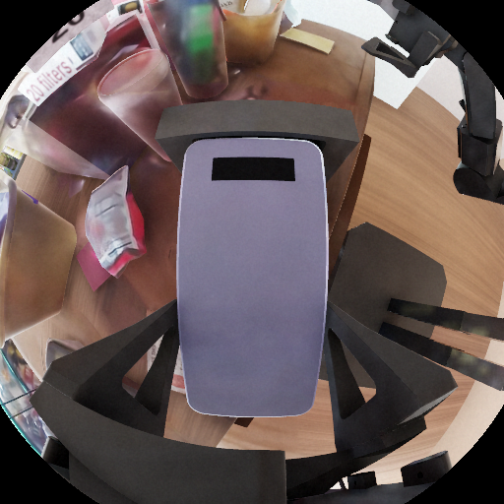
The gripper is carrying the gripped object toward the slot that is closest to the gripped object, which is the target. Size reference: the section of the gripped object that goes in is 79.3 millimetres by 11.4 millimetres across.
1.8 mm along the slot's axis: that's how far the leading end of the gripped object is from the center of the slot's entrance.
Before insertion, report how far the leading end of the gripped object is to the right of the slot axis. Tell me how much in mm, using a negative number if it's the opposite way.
-3

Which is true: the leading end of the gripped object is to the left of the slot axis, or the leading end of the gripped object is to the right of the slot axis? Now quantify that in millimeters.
Left, 3 mm

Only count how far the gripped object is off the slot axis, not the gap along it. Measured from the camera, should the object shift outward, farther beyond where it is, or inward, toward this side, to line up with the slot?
Outward

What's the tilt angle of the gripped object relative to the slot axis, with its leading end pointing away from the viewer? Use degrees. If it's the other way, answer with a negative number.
-3

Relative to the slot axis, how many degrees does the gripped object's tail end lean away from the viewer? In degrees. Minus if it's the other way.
3

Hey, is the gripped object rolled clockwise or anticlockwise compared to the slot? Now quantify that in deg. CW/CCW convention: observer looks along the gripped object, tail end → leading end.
0 deg

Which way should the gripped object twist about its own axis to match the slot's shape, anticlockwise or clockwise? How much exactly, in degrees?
0 deg

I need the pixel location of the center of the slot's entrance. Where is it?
[259, 142]

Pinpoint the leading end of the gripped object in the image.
[253, 141]

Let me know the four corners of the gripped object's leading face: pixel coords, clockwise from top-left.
[194, 139], [313, 139], [309, 148], [198, 147]

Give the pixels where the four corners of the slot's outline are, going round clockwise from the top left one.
[190, 138], [327, 140], [321, 152], [196, 150]

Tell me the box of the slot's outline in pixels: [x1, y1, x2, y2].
[190, 138, 327, 152]

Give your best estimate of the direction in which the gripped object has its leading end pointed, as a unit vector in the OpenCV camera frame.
[0.01, -1.00, 0.03]

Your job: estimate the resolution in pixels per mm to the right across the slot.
1.7

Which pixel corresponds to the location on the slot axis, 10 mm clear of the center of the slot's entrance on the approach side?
[259, 155]

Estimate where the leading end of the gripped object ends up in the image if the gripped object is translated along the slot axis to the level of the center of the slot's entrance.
[253, 138]

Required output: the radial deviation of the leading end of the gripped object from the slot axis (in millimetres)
5 mm
